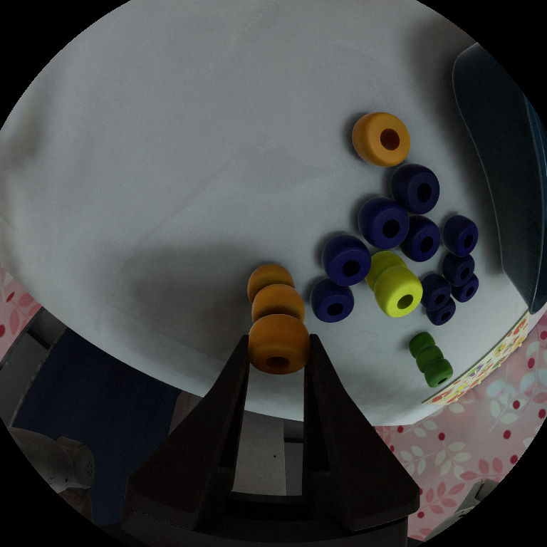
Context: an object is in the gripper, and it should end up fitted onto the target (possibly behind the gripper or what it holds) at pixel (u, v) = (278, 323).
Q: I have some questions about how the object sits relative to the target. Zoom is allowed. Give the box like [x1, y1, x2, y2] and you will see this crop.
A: [220, 280, 320, 380]
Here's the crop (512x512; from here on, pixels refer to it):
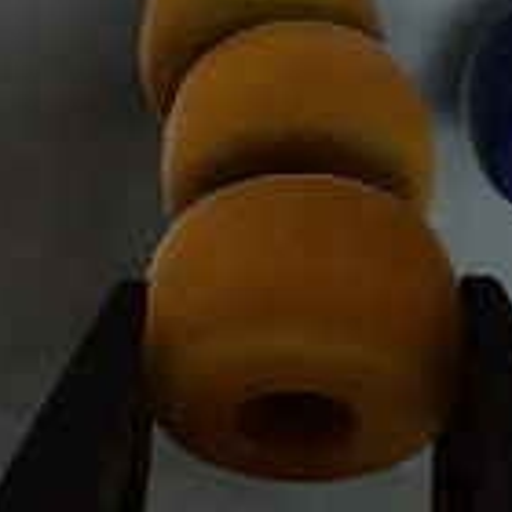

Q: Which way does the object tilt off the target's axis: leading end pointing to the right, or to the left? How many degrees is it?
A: 4° right

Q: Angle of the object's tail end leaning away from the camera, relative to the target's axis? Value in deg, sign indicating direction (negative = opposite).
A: 3

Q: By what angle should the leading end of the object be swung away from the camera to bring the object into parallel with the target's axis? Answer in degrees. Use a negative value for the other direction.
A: 3

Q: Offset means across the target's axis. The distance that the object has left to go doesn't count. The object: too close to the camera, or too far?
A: Too close

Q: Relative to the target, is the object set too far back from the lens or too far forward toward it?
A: Too far forward toward the lens, 2.2 mm.

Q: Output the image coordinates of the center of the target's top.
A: (302, 224)

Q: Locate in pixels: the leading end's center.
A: (305, 255)

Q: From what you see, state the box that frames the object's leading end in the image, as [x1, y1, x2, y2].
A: [168, 163, 442, 331]

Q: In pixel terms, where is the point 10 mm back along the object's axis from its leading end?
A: (300, 342)

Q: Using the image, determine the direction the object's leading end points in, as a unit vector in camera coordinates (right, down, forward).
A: [0.06, -0.59, 0.80]

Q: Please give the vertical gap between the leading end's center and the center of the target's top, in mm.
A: 6.3

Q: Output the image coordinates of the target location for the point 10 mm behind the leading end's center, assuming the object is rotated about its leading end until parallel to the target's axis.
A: (308, 338)

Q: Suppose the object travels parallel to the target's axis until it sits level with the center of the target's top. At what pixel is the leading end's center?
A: (303, 208)
